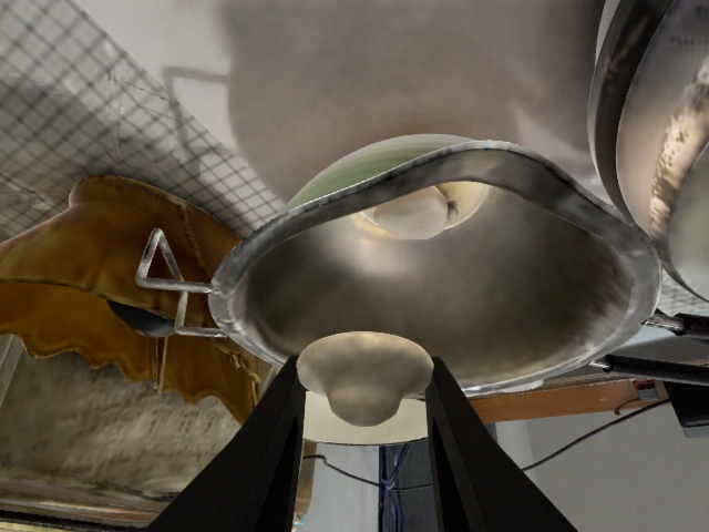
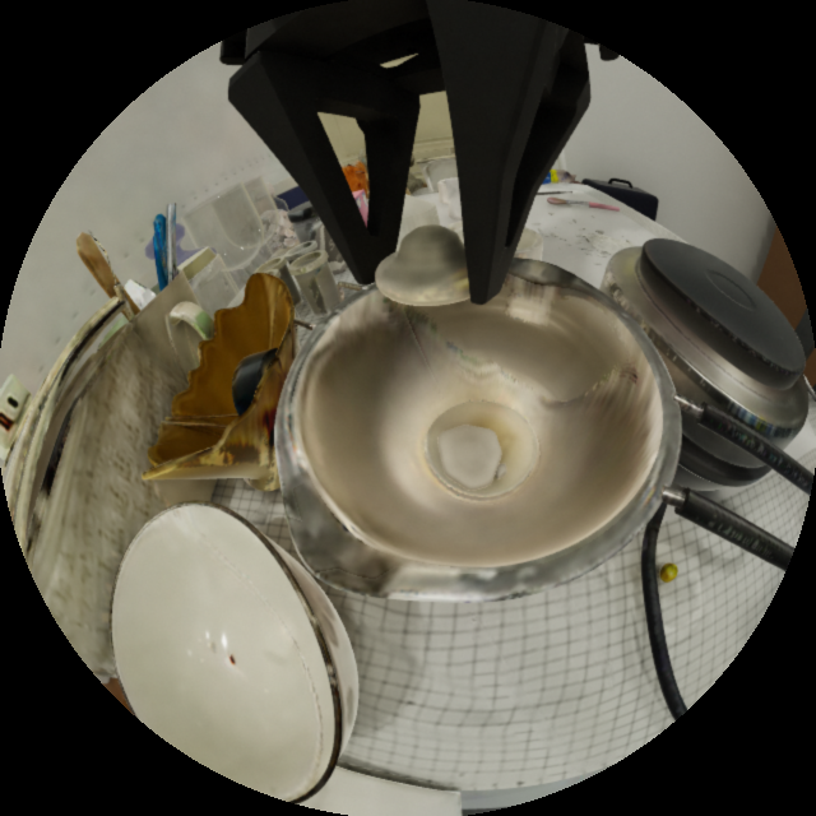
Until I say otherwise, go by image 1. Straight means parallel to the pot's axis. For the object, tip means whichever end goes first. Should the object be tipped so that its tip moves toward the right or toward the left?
Its tip should move toward the right.
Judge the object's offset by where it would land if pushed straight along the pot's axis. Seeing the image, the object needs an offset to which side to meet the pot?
The right
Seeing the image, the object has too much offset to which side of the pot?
The left
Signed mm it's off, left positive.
17 mm
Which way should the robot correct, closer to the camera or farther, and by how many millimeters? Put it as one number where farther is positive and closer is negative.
+13 mm
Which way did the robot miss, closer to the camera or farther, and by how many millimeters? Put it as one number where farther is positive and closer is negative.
-13 mm
